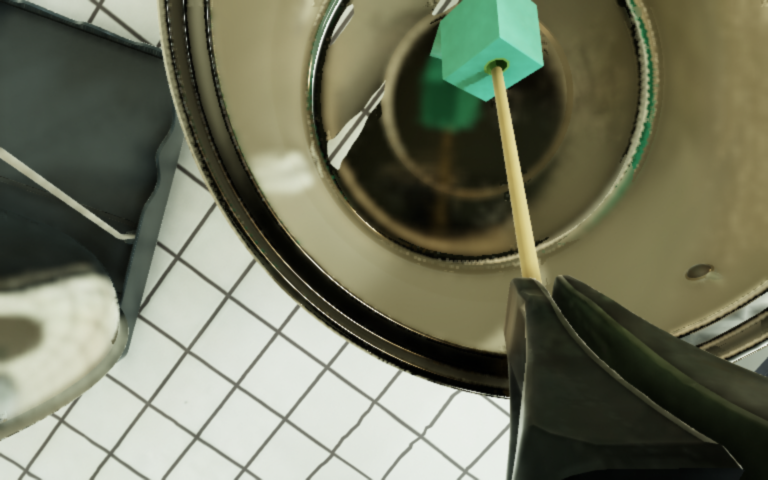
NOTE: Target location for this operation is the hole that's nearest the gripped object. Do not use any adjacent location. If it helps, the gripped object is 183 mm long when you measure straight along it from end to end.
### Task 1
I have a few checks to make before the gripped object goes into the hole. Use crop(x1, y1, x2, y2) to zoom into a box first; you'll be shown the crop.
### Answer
crop(450, 40, 560, 150)
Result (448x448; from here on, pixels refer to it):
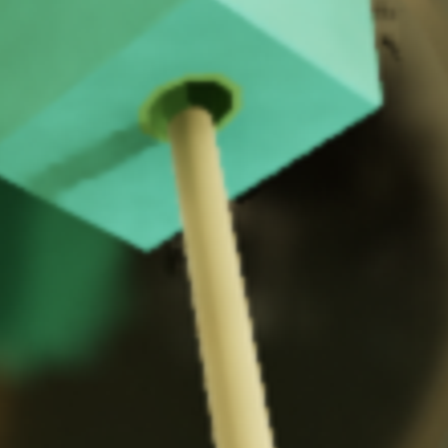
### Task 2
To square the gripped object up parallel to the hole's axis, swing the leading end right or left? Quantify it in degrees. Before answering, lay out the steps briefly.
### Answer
Leading end at [189, 125]
30 mm back along its center line: [229, 361]
If it were straight, that would be at [211, 395]
The difference has a component of 20.2 px right
At about 11.28 px/mm, that's 20.2 / 11.28 = 1.8 mm
Its rear end leans asin(1.8 / 30) = 3° that way, so its leading end points left
Answer: right, 3°
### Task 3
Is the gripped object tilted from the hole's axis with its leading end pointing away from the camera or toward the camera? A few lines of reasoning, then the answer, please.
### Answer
Leading end at [189, 125]
30 mm back along its center line: [229, 361]
If it were straight, that would be at [211, 395]
The difference has a component of 26.9 px toward the camera
At about 5.29 px/mm, that's 26.9 / 5.29 = 5.1 mm
Its rear end leans asin(5.1 / 30) = 10° that way, so its leading end points away from the camera
Answer: away
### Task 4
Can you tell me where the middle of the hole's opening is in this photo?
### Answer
[190, 108]
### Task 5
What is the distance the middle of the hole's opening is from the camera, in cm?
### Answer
18.1 cm
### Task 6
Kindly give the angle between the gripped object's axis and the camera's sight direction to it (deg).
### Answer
44°
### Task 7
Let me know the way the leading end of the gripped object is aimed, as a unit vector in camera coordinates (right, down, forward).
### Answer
[0.00, -0.90, 0.43]
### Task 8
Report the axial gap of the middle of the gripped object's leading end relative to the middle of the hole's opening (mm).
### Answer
2.1 mm
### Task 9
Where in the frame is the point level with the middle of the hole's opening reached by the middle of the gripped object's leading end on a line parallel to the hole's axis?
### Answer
[188, 107]
